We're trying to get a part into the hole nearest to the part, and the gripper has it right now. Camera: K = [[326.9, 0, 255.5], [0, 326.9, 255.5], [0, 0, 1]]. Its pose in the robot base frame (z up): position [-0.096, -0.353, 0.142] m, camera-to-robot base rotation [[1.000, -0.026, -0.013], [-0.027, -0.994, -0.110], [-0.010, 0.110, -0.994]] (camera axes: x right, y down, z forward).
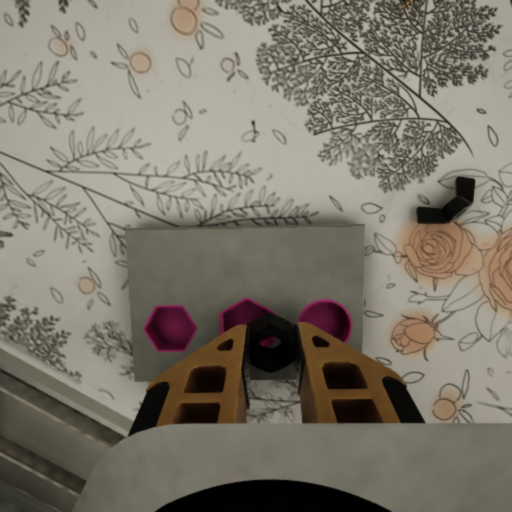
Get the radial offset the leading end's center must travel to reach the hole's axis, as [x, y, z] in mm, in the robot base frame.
[-8.9, -0.1, 0.0]
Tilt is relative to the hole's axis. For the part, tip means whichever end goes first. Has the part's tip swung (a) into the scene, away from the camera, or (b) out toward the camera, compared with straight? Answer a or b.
b
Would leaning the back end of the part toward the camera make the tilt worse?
No
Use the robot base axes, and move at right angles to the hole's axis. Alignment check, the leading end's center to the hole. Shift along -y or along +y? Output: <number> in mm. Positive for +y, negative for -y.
-0.1
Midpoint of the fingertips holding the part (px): (269, 328)
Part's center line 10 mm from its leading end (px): (270, 349)
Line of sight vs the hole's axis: 19°
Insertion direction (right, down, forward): [0.01, -0.11, 0.99]
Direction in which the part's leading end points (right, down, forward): [0.01, -0.30, 0.95]
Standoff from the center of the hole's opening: 9.4 mm
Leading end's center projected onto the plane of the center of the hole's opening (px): (268, 326)
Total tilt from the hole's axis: 11°
